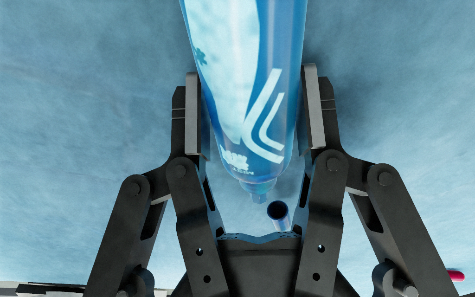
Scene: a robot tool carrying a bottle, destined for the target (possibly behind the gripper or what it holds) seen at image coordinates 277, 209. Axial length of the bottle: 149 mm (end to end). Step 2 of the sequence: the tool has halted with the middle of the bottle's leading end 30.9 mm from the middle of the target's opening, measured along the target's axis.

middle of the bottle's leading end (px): (259, 195)
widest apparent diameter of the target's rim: 18 px
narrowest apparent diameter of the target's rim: 17 px
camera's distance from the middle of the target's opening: 22.1 cm
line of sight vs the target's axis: 27.4 degrees
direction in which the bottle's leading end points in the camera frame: [0.11, 0.63, 0.77]
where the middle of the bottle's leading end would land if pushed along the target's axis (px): (266, 214)
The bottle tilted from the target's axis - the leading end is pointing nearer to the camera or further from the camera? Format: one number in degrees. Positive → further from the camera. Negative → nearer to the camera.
3.3
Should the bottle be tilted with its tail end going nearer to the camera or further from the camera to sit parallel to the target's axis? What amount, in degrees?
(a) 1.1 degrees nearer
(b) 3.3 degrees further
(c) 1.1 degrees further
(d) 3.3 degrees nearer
b
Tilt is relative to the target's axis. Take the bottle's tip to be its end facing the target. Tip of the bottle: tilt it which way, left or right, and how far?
8.8° to the right
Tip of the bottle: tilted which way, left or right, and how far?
8.8° to the left
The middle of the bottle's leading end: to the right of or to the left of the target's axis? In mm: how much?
9.4 mm left
